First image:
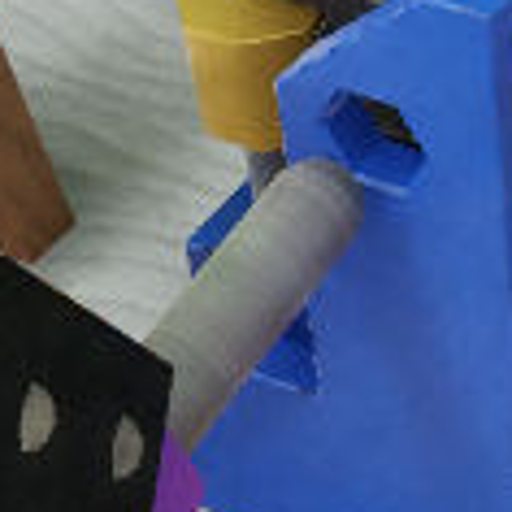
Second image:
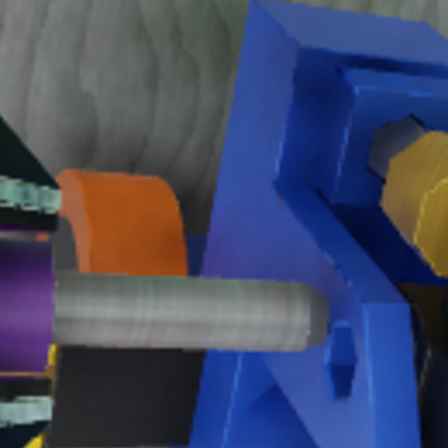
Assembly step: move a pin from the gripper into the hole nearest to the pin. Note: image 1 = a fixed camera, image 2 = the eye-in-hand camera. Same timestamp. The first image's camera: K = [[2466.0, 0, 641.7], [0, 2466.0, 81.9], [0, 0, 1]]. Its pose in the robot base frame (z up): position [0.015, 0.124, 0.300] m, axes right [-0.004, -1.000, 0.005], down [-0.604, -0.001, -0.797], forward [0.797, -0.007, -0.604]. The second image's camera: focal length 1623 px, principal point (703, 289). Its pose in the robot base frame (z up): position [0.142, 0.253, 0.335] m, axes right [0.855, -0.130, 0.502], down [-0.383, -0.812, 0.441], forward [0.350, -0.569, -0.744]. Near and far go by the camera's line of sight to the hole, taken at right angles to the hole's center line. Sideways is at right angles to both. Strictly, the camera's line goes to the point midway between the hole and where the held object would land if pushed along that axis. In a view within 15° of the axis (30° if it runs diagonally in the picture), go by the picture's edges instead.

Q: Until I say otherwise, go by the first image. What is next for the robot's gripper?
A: Swing the pin's tail end 4° left, pivoting on its leading end. Move the pin 0.57 cm to the near side. Then push it straight in.

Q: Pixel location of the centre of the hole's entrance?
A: (372, 142)

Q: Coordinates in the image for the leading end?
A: (333, 185)

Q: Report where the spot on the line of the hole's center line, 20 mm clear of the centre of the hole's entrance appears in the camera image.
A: (227, 297)

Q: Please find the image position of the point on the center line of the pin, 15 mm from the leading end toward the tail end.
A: (233, 311)

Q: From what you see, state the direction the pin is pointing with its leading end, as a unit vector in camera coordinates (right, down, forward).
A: [0.43, -0.61, 0.66]

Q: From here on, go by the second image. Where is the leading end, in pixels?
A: (322, 317)

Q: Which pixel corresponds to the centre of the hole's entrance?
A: (340, 361)

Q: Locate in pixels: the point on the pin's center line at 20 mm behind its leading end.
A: (144, 311)

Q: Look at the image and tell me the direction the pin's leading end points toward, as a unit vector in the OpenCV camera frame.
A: [0.87, 0.04, 0.49]

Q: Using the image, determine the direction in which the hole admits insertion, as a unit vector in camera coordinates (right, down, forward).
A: [0.83, 0.05, 0.55]

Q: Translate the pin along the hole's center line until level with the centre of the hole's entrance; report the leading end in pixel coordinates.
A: (333, 318)

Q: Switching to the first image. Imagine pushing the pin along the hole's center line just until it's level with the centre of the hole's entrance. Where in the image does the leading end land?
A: (343, 175)

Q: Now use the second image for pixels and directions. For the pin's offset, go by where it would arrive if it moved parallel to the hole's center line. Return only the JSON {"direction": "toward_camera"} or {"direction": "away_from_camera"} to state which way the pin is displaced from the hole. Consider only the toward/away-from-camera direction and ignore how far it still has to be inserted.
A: {"direction": "away_from_camera"}

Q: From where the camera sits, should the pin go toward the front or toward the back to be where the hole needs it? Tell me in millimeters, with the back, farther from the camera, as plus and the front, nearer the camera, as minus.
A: -2.7 mm

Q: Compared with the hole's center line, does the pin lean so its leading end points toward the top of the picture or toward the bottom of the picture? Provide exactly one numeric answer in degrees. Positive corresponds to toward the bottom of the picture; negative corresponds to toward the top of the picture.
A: 0
